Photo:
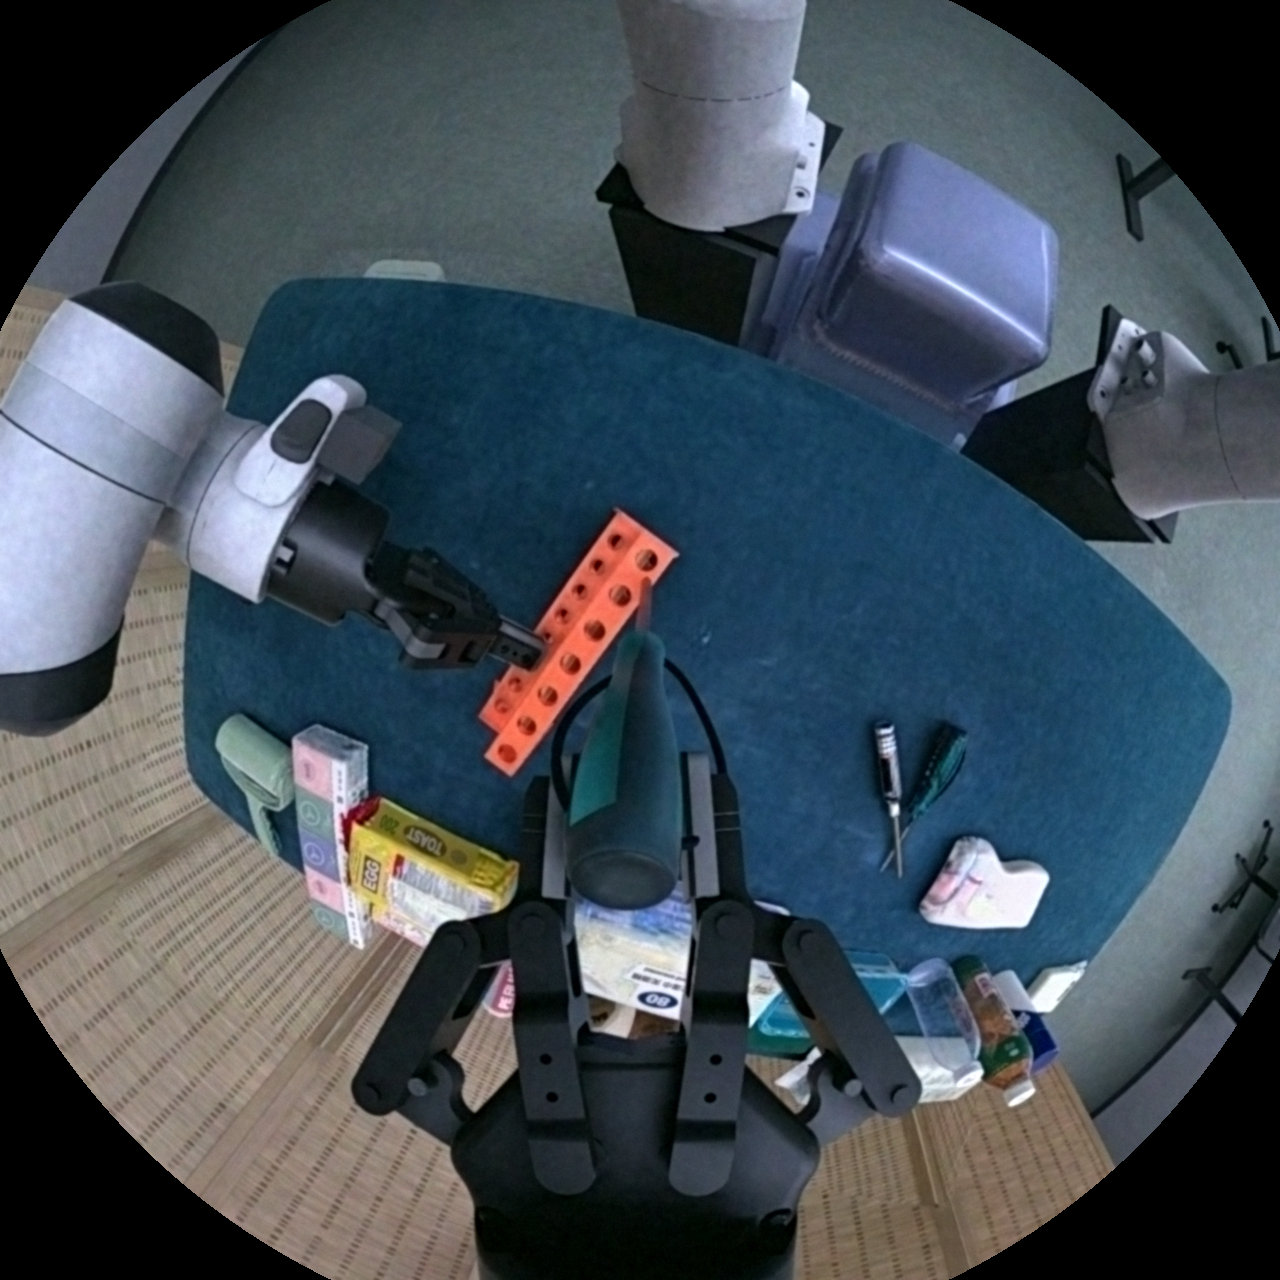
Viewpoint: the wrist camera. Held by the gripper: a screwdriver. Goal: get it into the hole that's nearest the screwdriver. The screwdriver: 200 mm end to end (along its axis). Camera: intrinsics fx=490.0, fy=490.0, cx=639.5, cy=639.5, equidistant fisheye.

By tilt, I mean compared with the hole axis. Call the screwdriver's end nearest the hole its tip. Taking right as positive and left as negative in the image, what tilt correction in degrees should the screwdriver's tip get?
4°
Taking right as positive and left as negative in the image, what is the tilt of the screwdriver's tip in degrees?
-4°
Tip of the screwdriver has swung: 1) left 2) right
1
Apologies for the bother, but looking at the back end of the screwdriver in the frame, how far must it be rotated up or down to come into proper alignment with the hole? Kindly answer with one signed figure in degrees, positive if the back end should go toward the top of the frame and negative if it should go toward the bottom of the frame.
+14°
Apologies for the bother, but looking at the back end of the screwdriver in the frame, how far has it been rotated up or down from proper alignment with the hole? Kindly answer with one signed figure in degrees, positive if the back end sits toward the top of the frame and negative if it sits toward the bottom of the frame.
-14°
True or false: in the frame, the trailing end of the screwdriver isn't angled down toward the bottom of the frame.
False
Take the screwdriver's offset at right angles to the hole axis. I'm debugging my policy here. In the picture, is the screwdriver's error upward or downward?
Downward
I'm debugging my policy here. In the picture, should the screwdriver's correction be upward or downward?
Upward
